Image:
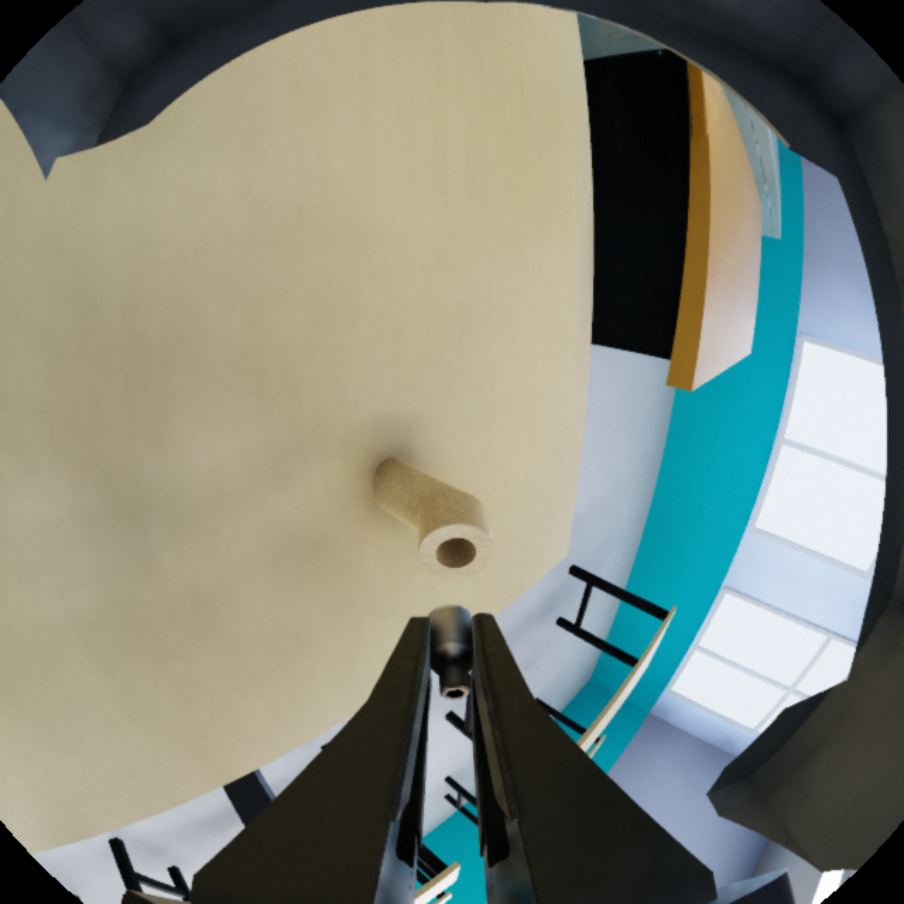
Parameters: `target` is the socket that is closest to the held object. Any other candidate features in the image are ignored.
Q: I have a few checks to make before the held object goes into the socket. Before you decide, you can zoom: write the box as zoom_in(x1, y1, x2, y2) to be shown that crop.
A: zoom_in(340, 500, 560, 720)
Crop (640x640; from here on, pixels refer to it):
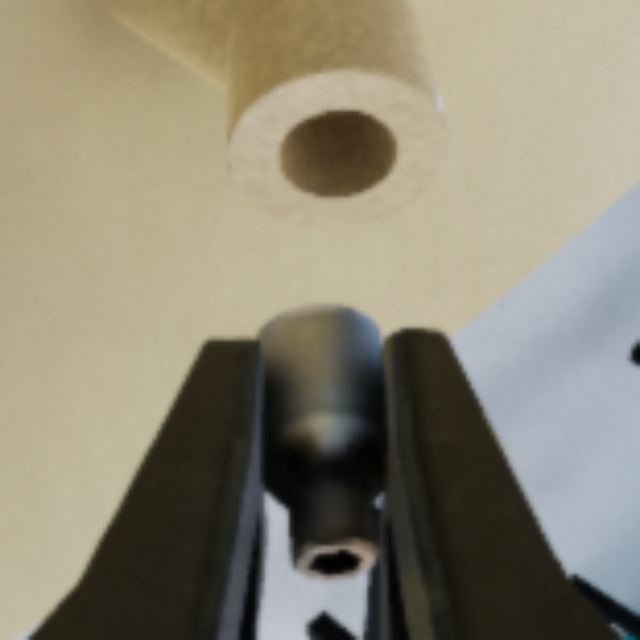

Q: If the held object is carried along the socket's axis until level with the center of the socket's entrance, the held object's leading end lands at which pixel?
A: [301, 145]

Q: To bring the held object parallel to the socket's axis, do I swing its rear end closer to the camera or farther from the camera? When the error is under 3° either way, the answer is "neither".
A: neither

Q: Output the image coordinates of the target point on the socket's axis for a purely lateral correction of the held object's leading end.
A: [360, 349]

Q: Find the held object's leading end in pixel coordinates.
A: [317, 340]

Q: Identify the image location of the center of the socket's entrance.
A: [338, 155]

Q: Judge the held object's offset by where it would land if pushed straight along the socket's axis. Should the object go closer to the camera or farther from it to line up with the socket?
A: Farther

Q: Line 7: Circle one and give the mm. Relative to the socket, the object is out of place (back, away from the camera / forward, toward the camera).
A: Forward, toward the camera, 2 mm

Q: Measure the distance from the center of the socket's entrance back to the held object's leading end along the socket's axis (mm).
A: 27 mm

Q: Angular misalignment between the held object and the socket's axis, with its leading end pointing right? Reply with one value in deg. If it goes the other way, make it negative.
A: -0.1

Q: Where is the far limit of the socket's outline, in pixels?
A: [341, 197]

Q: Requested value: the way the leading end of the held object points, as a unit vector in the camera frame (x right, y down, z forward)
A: [-0.07, -0.47, 0.88]
